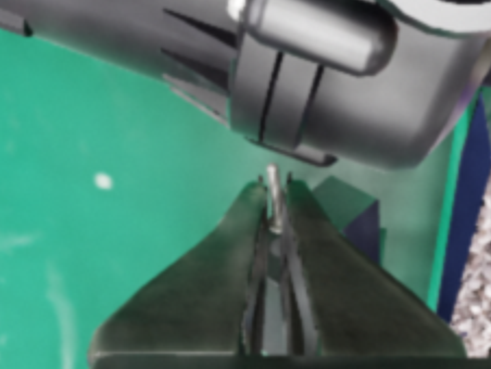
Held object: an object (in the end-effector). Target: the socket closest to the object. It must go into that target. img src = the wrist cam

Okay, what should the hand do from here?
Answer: Move the object 4.0 mm nearer to the camera. Then push it straight in.
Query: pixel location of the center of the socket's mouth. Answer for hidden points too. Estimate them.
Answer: (284, 246)
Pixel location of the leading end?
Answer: (281, 227)
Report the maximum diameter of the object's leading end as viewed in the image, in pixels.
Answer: 25 px
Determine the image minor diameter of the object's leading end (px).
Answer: 18 px
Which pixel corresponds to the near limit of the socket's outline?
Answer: (285, 257)
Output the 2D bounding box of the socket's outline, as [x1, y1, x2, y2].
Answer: [269, 236, 298, 257]
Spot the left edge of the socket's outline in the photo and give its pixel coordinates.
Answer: (269, 248)
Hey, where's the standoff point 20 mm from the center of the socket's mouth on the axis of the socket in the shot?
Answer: (275, 182)
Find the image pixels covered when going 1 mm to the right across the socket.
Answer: 4.3
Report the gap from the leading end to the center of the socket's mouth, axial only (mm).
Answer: 2.4 mm
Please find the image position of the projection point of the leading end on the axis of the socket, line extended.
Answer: (283, 239)
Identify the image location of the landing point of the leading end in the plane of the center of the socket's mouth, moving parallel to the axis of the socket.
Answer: (282, 234)
